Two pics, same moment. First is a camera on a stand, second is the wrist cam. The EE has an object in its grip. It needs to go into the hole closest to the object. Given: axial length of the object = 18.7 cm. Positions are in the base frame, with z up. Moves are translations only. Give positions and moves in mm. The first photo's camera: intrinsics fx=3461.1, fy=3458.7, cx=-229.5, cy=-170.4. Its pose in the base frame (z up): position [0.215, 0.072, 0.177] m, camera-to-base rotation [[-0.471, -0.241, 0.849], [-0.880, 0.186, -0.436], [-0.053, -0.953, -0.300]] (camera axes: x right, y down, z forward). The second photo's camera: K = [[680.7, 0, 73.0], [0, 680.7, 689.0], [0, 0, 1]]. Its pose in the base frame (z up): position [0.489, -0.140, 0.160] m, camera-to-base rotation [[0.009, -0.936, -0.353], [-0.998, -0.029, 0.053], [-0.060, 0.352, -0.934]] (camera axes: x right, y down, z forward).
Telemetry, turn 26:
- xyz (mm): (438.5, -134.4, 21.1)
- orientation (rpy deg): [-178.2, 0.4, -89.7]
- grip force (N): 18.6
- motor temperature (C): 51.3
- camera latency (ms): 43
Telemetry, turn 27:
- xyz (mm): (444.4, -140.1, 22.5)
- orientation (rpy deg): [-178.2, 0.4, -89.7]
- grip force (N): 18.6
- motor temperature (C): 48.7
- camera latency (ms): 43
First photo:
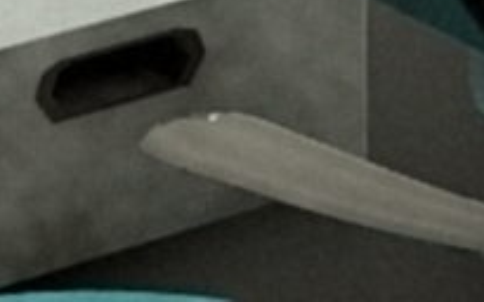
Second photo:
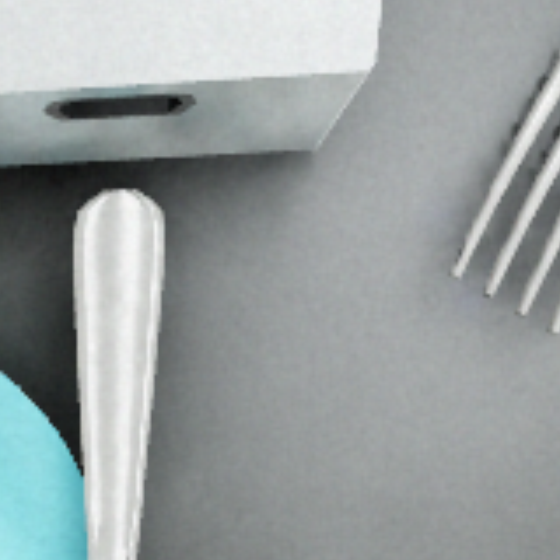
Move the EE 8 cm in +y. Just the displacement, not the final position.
(0.0, 80.0, 0.0)
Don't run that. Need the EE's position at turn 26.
(438.5, -134.4, 21.1)
